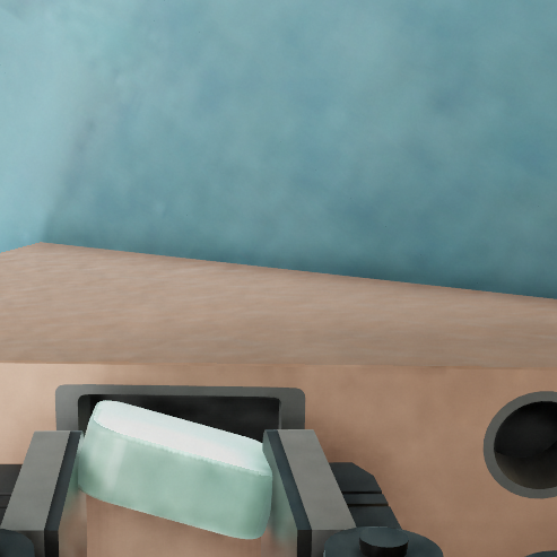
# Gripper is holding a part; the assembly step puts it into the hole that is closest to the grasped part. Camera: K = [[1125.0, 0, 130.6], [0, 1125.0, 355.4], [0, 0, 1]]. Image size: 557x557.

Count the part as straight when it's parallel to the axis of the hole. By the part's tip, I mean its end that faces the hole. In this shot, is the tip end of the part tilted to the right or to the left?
It's tilted to the left.

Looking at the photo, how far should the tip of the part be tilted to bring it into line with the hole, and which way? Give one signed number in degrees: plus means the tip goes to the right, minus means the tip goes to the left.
2°

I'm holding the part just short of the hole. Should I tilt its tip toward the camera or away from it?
Toward the camera.

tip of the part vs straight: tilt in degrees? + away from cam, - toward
+10°

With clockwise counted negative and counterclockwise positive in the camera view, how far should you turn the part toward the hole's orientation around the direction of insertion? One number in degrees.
+16°
